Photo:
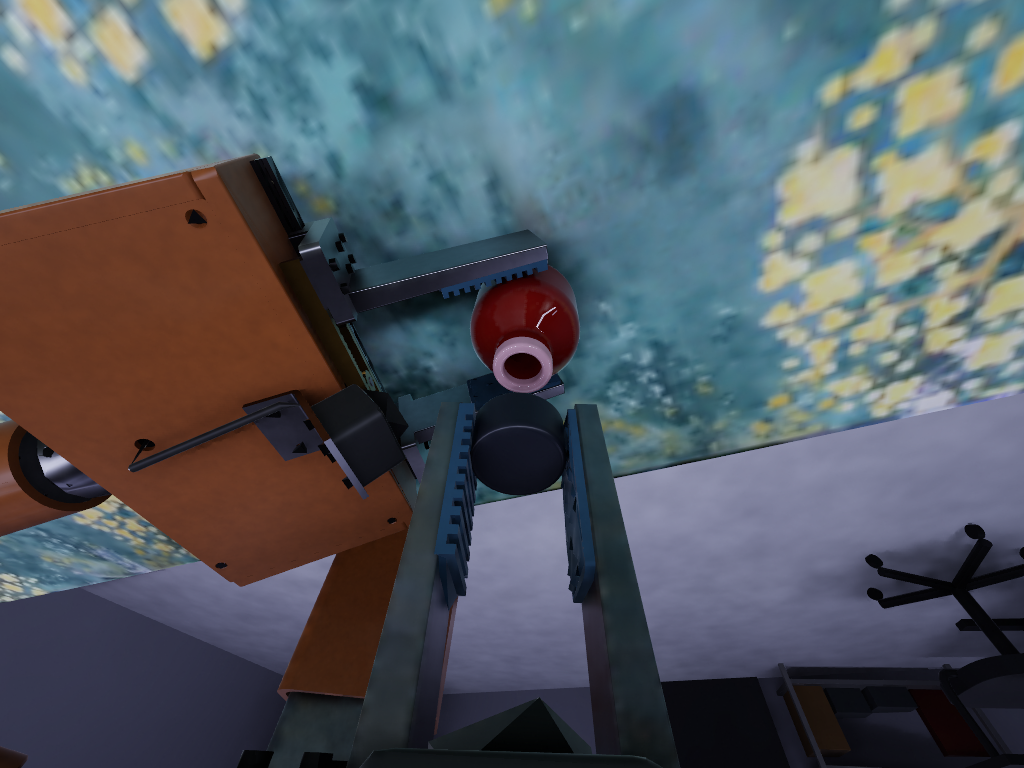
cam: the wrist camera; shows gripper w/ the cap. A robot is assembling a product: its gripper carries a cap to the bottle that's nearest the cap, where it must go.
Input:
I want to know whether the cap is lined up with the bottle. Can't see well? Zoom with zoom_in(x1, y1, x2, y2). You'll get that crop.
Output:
zoom_in(370, 240, 630, 500)
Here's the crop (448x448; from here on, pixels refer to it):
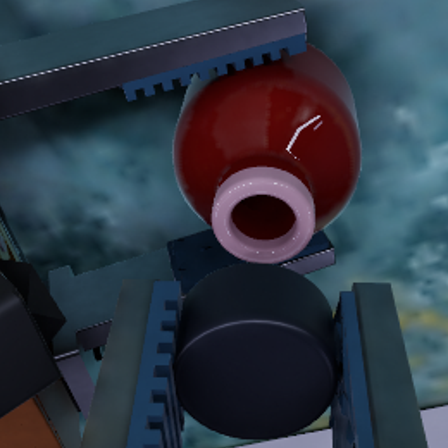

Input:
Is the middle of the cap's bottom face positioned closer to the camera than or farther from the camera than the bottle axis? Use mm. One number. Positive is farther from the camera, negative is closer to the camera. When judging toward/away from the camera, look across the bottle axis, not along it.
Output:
-3.1

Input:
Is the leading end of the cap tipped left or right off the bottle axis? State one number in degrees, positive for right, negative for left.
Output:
-1.2

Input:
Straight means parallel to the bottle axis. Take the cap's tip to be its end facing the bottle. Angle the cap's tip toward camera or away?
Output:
toward

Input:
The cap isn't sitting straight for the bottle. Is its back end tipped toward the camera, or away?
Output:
Toward
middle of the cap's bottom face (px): (255, 326)
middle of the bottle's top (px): (262, 225)
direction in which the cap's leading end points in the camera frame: [0.03, -0.53, 0.85]
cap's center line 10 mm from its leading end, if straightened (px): (253, 372)
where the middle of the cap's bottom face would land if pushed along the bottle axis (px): (262, 213)
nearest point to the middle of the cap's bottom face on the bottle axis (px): (255, 339)
